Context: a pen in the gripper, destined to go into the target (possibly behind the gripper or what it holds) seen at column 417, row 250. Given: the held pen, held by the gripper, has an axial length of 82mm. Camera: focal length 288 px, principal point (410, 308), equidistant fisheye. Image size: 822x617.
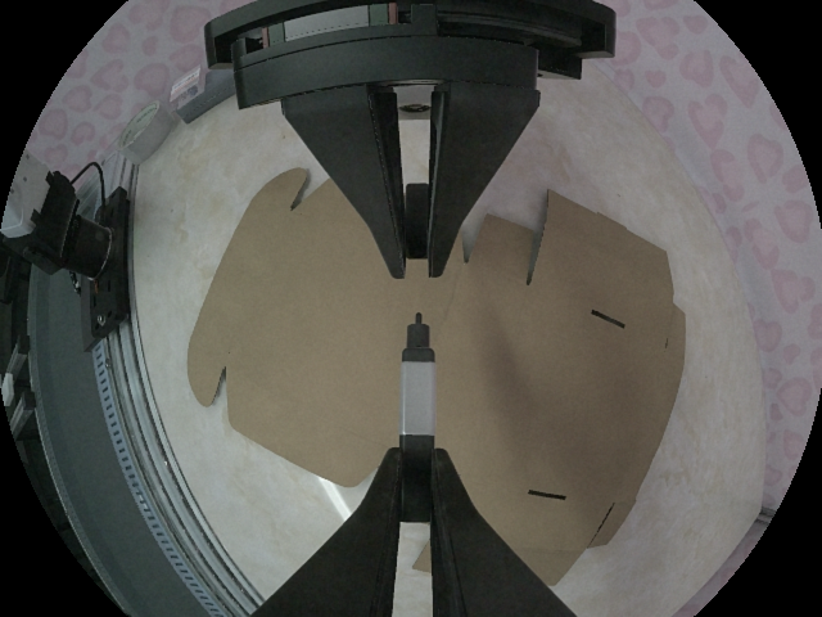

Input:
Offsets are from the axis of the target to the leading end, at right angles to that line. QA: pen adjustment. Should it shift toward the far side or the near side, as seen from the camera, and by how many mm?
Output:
Near side, 7 mm

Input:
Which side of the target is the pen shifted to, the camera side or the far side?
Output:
The far side, 7 mm.

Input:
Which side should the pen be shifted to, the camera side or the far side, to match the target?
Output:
The camera side, 7 mm.
